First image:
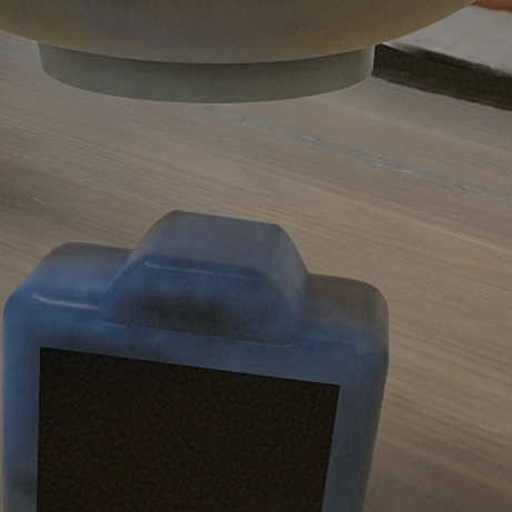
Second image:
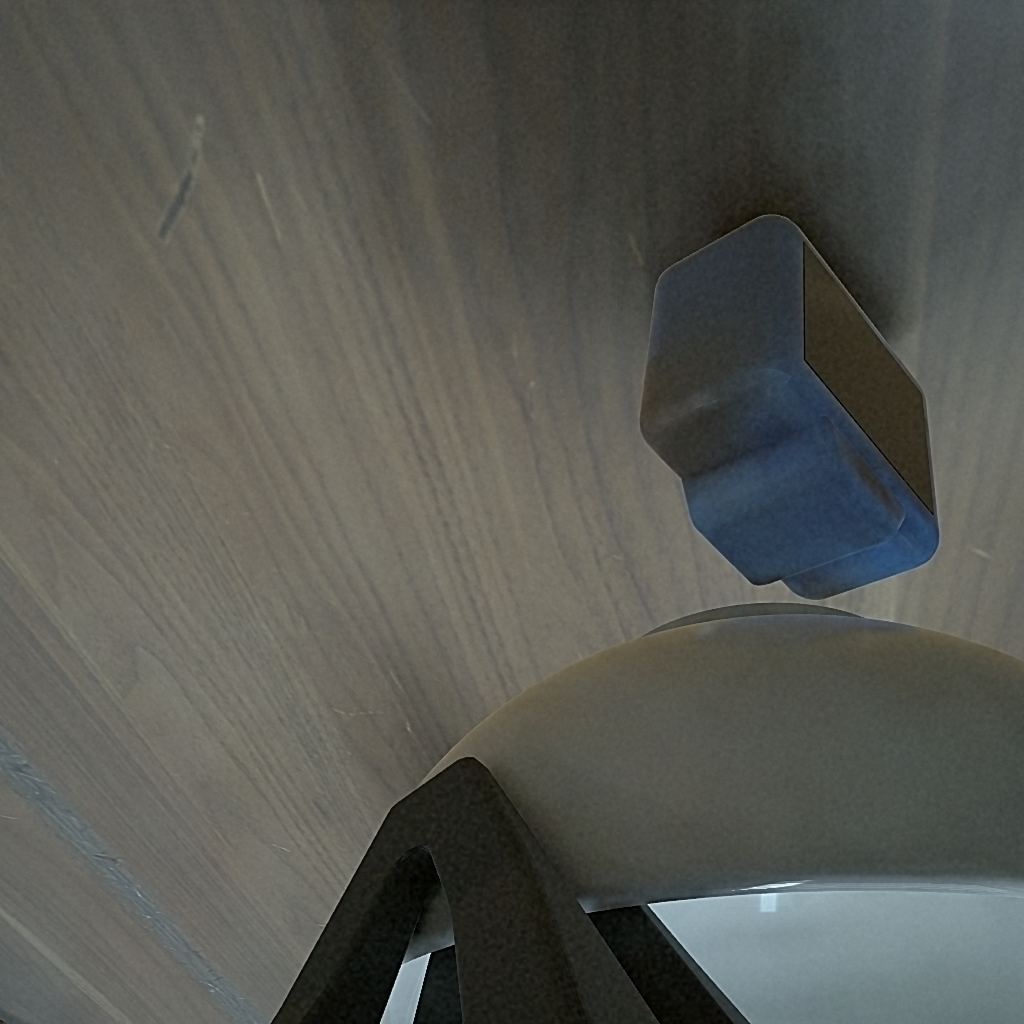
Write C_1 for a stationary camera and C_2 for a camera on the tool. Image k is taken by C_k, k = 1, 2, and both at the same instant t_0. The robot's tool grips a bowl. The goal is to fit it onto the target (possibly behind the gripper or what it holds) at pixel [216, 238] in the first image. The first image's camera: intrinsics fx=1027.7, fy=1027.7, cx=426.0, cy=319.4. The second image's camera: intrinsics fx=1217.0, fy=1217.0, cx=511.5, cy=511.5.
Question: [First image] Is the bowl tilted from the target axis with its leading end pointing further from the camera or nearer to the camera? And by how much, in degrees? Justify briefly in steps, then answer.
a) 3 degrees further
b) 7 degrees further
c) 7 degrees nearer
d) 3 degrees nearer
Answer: If it were straight, the bowl would be seen about 80° from end-on
It's seen about 77° from end-on
Its tail end leans 80 - 77 = 3° nearer to the camera, so its leading end points further from the camera
So: a
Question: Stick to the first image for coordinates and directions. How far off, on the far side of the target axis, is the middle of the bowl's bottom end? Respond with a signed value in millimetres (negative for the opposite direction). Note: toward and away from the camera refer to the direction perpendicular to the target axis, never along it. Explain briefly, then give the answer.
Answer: The first image: leading end at [212, 61], target at [216, 238]
The second image: leading end at [757, 688], target at [792, 537]
Let g be the gap along the axis, d the offset away from the first image's camera, and s the offset to the right in the first image
s ≈ -3.4 mm
In the first image it looks 30.0 mm out along the axis: 0.94 g + 0.33 d = 30.0
In the second image it looks -5.9 mm across the axis (right is positive): -0.78 d - 0.62 s = -5.9
Solving: g = 28.3 mm, d = 10.3 mm
So: 10.3
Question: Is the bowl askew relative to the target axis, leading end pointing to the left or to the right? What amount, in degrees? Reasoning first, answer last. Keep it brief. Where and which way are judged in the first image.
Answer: Leading end at [212, 61]
10 mm back along its center line: [209, 1]
If it were straight, that would be at [217, 1]
The difference has a component of 7.6 px to the left
At about 6.16 px/mm, that's 7.6 / 6.16 = 1.2 mm
Its tail end leans asin(1.2 / 10) = 7° that way, so its leading end points to the right
So: Right, 7 degrees
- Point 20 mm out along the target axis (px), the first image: [227, 124]
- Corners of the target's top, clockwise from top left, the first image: [169, 203], [287, 221], [271, 277], [132, 257]
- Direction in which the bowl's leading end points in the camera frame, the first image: [-0.05, 0.89, 0.45]
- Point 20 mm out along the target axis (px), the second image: [791, 622]
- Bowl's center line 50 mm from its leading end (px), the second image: [786, 970]
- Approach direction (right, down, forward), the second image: [0.16, -0.74, 0.65]
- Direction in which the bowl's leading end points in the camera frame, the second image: [0.03, -0.78, 0.62]
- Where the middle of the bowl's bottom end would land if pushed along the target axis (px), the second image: [760, 567]
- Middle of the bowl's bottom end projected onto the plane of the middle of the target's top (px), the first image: [198, 217]
